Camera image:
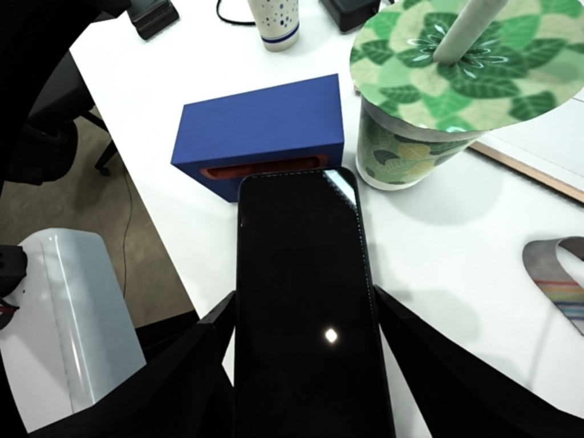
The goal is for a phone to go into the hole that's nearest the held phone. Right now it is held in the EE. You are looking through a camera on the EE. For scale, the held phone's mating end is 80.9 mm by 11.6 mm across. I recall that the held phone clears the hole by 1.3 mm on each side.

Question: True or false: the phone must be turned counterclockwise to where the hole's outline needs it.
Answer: True

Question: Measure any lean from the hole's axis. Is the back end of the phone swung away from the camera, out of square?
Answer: Yes

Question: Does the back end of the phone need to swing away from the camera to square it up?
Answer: No

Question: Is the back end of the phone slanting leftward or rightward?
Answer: It slants rightward.

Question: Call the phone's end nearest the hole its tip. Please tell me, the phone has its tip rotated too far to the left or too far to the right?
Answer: Too far to the left.

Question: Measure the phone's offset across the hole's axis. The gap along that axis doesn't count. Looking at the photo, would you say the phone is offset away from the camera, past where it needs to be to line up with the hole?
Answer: No

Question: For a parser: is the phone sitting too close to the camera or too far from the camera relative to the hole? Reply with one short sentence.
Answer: It is too close to the camera.

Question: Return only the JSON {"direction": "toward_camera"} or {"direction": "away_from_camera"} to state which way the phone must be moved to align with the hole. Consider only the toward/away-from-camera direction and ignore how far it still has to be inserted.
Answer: {"direction": "away_from_camera"}

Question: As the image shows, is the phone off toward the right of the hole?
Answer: Yes
